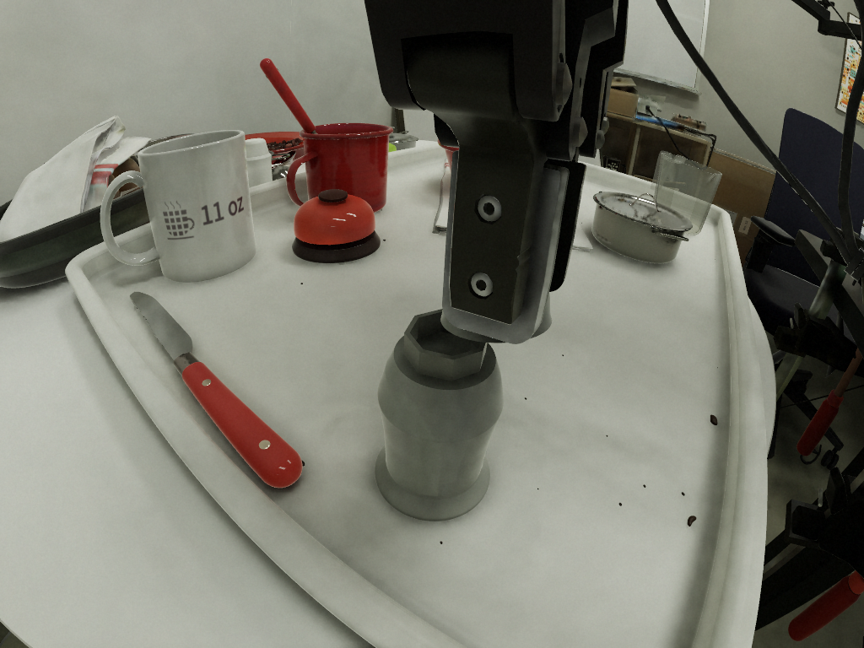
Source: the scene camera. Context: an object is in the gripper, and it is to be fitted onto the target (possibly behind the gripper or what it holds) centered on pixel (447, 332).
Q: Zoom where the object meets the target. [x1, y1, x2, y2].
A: [350, 190, 620, 460]
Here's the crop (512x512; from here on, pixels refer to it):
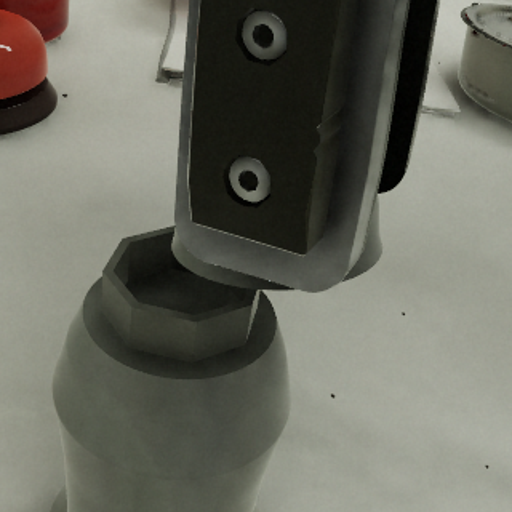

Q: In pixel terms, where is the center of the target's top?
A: (184, 269)

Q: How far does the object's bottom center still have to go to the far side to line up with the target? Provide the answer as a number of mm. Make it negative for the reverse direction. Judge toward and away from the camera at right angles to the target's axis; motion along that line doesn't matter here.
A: 0.3

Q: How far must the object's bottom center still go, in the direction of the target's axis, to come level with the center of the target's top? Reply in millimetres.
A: 7.3 mm

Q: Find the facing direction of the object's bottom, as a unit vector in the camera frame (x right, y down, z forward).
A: [0.05, 0.91, 0.42]

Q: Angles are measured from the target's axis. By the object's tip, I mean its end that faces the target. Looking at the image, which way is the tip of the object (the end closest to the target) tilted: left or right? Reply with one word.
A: right

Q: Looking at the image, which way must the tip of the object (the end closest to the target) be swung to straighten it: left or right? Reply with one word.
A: left

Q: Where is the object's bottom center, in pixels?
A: (277, 241)

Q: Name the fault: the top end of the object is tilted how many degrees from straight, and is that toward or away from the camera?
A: 9 degrees away from the camera

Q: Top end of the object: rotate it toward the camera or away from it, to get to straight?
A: Toward

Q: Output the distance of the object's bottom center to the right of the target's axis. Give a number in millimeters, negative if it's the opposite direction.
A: 12.7

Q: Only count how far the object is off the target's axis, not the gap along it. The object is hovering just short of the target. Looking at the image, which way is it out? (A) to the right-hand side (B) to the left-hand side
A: A

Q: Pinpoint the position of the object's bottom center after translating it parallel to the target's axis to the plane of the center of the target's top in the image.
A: (269, 282)

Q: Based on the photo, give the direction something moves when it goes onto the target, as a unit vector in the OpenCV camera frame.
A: [-0.06, 0.82, 0.57]
